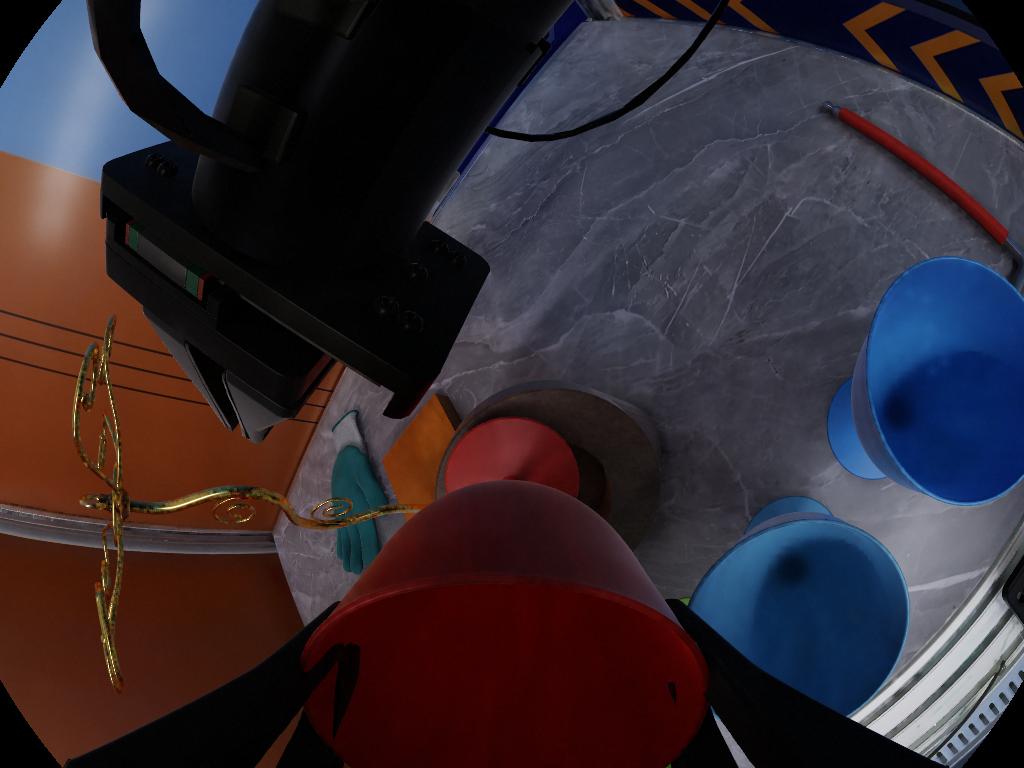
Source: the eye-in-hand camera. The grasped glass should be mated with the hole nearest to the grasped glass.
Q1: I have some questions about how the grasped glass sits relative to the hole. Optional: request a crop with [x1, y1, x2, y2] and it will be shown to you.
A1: [260, 178, 850, 768]
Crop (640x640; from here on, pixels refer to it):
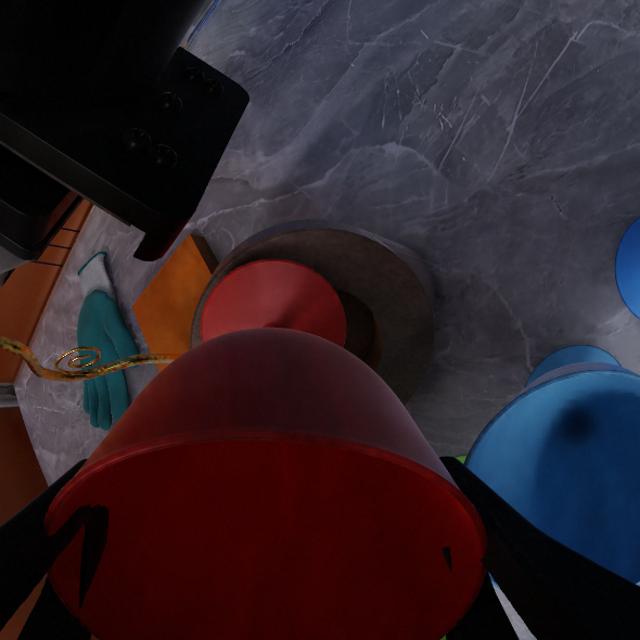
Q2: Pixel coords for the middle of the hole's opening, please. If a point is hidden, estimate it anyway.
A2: (314, 351)
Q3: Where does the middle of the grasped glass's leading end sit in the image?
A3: (273, 330)
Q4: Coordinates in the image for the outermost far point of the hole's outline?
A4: (318, 408)
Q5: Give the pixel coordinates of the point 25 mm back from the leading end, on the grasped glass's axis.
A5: (272, 347)
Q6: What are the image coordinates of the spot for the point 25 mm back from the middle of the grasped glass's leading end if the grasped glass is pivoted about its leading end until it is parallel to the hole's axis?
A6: (272, 351)
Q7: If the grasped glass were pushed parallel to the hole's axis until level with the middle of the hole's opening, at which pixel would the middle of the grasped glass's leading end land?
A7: (273, 319)
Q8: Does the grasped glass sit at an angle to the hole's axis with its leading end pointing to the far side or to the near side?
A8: Far side
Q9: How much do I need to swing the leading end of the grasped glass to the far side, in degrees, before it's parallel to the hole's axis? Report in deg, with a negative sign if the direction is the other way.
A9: -5.2
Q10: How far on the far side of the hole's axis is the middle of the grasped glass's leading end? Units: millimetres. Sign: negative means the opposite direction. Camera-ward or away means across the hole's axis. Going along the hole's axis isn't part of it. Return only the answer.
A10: -21.7
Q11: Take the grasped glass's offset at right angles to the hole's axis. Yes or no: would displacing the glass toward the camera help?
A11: No
